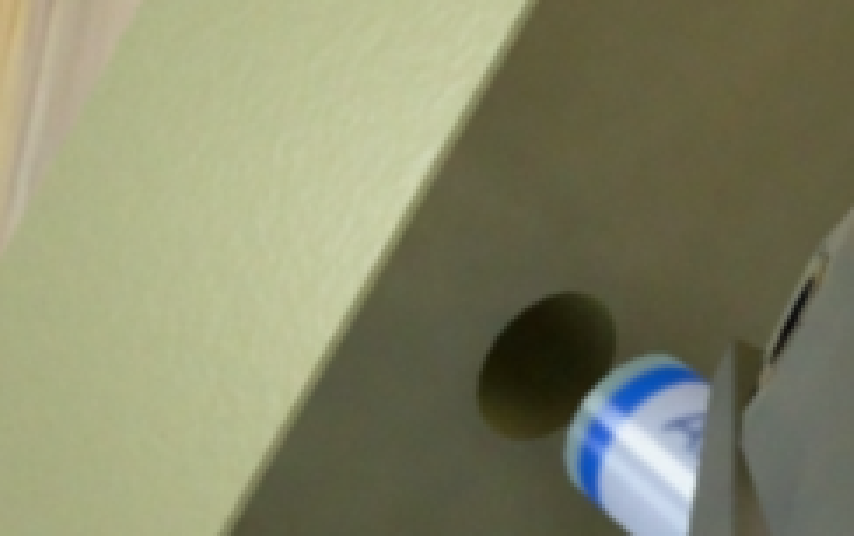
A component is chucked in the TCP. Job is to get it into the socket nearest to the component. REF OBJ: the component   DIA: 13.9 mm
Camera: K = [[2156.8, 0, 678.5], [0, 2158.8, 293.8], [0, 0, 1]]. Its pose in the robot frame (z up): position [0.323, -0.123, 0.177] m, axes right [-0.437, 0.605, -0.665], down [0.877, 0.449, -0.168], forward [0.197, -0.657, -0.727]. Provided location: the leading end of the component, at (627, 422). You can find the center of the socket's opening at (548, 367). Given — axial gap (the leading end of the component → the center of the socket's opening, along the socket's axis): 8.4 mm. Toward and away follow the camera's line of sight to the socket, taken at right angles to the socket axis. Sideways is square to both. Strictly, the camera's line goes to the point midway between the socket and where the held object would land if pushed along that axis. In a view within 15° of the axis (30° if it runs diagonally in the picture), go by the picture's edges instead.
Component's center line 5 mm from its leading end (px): (662, 452)
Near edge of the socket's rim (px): (502, 329)
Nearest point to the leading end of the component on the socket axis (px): (604, 413)
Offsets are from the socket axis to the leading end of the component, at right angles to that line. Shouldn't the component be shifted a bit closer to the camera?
Yes
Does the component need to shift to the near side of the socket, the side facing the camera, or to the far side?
near
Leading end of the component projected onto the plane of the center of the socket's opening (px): (572, 376)
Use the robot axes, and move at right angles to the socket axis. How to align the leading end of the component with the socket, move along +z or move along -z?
+z
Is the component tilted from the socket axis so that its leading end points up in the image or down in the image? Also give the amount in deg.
0°
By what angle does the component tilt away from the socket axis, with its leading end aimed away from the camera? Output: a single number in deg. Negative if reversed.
-1
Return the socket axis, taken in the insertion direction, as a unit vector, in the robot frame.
[0.00, -1.00, 0.00]
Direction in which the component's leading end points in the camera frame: [-0.61, -0.46, 0.65]
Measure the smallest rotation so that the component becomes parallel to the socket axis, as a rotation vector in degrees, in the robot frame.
[1, 0, 0]
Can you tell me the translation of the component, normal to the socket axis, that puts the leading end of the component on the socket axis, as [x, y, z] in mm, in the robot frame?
[-0.4, 0.0, 3.2]
